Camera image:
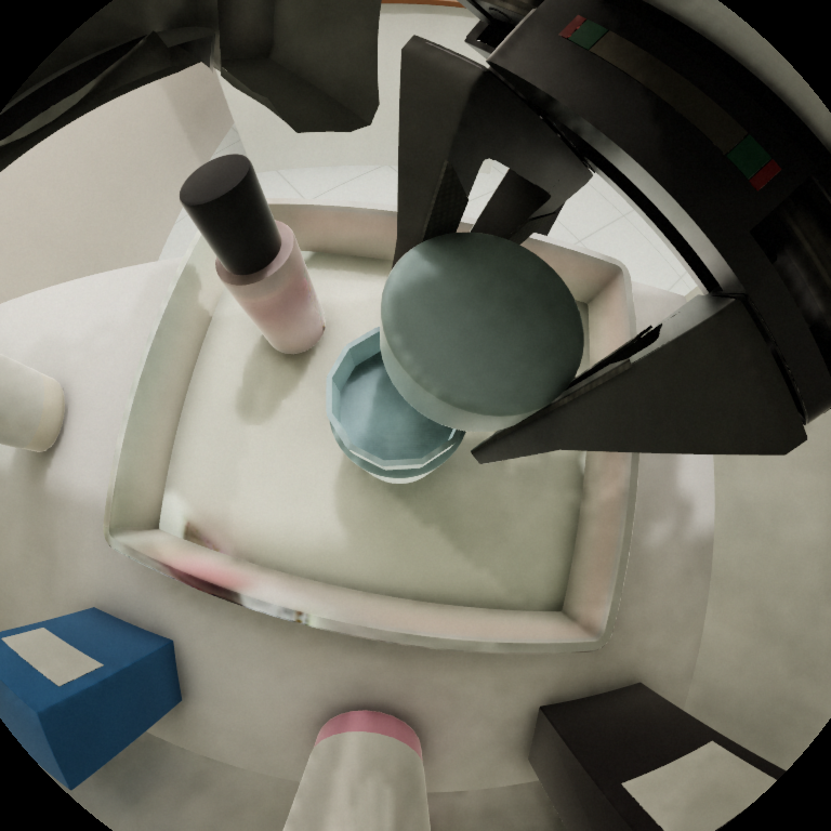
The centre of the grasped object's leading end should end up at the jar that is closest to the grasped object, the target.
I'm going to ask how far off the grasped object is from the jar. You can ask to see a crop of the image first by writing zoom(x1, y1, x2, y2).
zoom(150, 130, 630, 610)
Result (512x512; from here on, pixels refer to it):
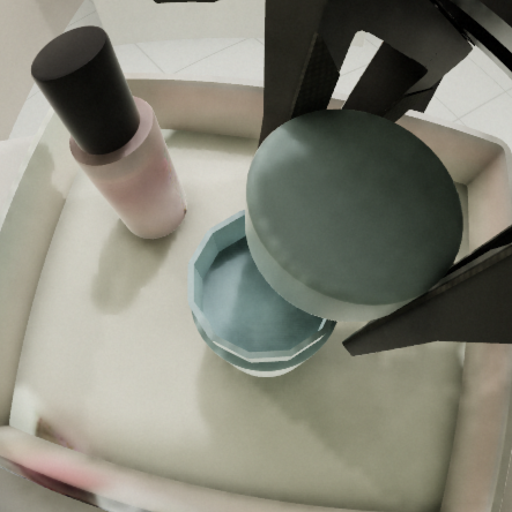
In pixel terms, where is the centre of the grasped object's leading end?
(343, 228)
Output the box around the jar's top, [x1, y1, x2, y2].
[187, 207, 344, 358]
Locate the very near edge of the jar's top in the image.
(242, 356)
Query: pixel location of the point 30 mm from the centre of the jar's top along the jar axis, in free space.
(264, 222)
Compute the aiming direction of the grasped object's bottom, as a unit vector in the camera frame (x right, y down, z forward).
[-0.10, 0.25, 0.96]
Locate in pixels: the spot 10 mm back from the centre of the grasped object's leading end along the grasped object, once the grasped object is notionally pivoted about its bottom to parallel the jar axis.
(352, 207)
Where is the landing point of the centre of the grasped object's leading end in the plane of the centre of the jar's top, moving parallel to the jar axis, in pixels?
(336, 241)
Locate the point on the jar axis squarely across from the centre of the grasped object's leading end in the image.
(265, 268)
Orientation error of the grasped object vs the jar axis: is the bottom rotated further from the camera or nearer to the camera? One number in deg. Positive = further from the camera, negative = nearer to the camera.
-3
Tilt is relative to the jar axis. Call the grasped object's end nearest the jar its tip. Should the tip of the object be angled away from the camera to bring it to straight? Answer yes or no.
yes
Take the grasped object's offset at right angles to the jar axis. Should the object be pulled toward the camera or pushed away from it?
pulled
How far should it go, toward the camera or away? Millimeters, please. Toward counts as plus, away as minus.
+13.4 mm
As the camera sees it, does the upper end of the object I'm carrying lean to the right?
Yes
